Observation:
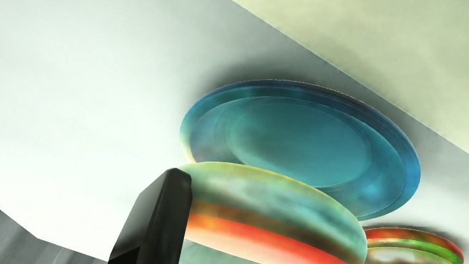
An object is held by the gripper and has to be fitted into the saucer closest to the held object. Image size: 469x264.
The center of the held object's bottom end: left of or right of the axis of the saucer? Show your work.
Leading end at (265, 201), saucer at (291, 174)
Gap along the axis ≈ 18.9 mm
Pushed straight in, it lands at (276, 160)
Its miss has a component of 17.6 px left
Scale that way ≈ 2.38 px/mm
Offset = 17.6 / 2.38 = 7.4 mm
Answer: left
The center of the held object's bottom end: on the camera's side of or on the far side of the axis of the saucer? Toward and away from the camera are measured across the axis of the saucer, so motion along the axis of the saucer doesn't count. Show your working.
Leading end at (265, 201), saucer at (291, 174)
Gap along the axis ≈ 18.9 mm
Pushed straight in, it lands at (276, 160)
Its miss has a component of 10.1 px towards the camera
Scale that way ≈ 1.28 px/mm
Offset = 10.1 / 1.28 = 7.9 mm
Answer: camera's side
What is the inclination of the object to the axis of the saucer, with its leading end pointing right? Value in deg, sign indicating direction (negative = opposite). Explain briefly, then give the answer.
Leading end at (265, 201)
10 mm back along its center line: (258, 227)
If it were straight, that would be at (259, 226)
The difference has a component of 0.7 px left
At about 2.82 px/mm, that's 0.7 / 2.82 = 0.2 mm
Its back end leans asin(0.2 / 10) = 1° that way, so its leading end points right
Answer: 1
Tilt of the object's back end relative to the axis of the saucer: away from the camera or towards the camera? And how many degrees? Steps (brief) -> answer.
Leading end at (265, 201)
10 mm back along its center line: (258, 227)
If it were straight, that would be at (259, 226)
The difference has a component of 1.4 px away from the camera
At about 0.97 px/mm, that's 1.4 / 0.97 = 1.4 mm
Its back end leans asin(1.4 / 10) = 8° that way, so its leading end points towards the camera
Answer: away, 8°
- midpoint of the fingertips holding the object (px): (262, 212)
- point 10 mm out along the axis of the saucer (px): (286, 194)
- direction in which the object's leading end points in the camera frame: [0.27, -0.87, 0.41]
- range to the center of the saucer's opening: 11.7 cm
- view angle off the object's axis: 73°
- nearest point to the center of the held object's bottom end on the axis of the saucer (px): (282, 214)
